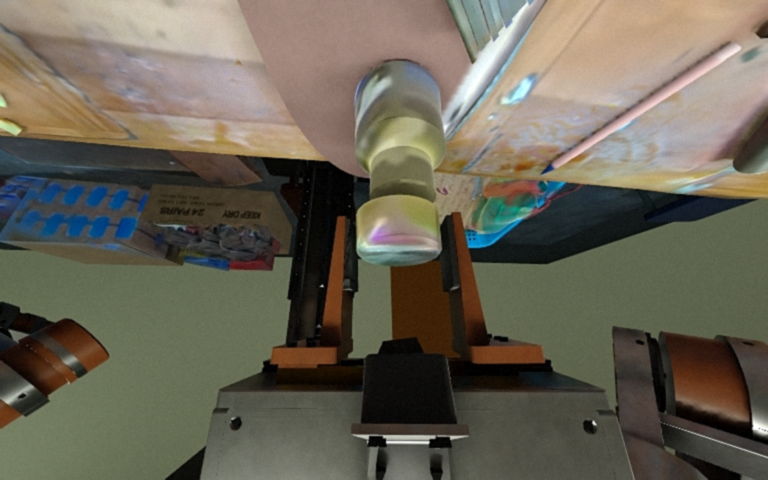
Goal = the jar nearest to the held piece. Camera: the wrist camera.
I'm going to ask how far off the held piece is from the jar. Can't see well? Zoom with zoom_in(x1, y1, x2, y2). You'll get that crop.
zoom_in(320, 140, 440, 260)
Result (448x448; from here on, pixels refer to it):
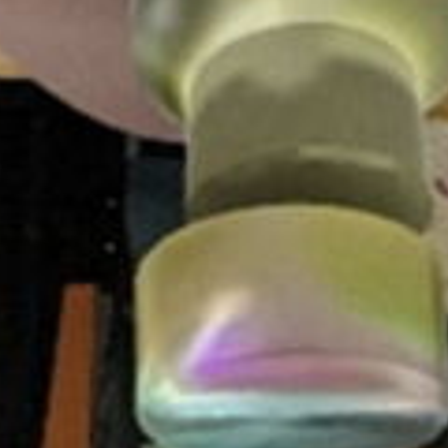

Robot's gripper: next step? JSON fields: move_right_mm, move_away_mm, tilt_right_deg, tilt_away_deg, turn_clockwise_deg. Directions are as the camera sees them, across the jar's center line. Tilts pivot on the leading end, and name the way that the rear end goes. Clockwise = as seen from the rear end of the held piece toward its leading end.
{"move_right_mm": 3.8, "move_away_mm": -3.1, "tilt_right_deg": 0, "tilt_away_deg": 0, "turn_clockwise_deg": 0}

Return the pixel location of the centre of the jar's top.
(309, 220)

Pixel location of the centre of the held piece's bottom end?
(288, 291)

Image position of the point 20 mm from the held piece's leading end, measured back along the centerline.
(293, 413)

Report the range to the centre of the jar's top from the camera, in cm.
13.5 cm

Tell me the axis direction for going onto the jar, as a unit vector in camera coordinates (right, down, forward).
[-0.02, -0.93, 0.37]

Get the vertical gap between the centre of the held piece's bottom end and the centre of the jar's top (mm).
10.5 mm

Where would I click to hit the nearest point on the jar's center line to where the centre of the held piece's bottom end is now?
(312, 280)

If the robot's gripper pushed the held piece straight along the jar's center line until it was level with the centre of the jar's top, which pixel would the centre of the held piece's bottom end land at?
(285, 232)
